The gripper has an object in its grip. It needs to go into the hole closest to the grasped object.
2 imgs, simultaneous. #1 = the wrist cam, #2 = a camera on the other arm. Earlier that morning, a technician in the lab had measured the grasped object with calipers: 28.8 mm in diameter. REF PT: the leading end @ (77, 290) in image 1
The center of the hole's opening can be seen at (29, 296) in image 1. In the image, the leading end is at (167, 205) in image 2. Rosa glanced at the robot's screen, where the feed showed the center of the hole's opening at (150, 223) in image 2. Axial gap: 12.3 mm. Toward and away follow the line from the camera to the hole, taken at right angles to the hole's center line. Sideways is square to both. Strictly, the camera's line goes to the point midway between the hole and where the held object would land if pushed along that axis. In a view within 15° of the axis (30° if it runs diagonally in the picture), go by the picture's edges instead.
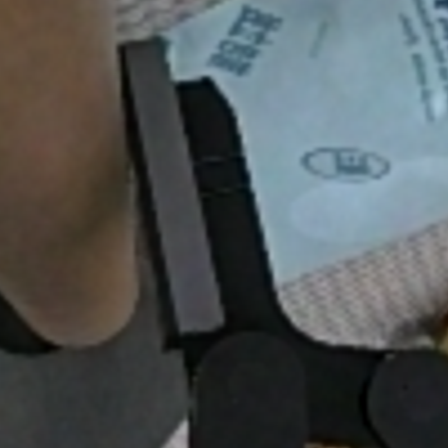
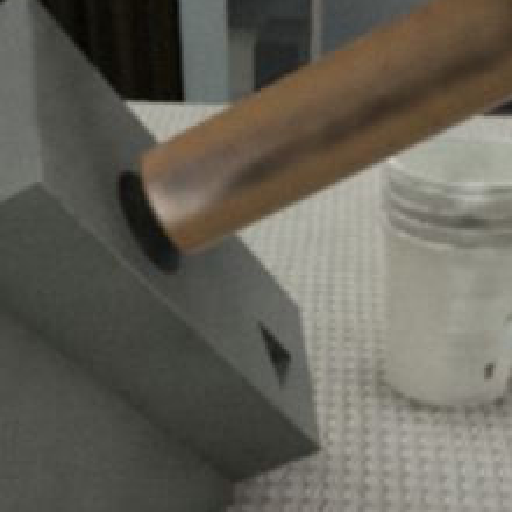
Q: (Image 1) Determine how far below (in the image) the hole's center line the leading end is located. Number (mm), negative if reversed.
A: 0.2

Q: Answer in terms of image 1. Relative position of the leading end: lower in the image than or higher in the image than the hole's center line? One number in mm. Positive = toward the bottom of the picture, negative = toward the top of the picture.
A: 0.2

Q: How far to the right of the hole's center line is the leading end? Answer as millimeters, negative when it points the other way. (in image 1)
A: 13.0

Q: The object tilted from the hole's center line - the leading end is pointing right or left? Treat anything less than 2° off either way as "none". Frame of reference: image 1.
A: none
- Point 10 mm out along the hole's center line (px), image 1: (25, 290)
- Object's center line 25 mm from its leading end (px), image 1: (69, 272)
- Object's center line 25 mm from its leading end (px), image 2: (243, 166)
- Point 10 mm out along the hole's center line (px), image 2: (178, 209)
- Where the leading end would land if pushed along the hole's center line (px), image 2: (131, 223)
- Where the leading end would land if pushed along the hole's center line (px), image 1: (80, 297)

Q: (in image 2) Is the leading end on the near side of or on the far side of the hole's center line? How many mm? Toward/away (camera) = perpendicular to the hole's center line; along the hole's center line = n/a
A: 12.8 mm to the near side

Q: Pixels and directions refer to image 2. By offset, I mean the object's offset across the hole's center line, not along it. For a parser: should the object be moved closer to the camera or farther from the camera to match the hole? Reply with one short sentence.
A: It should be moved farther from the camera.
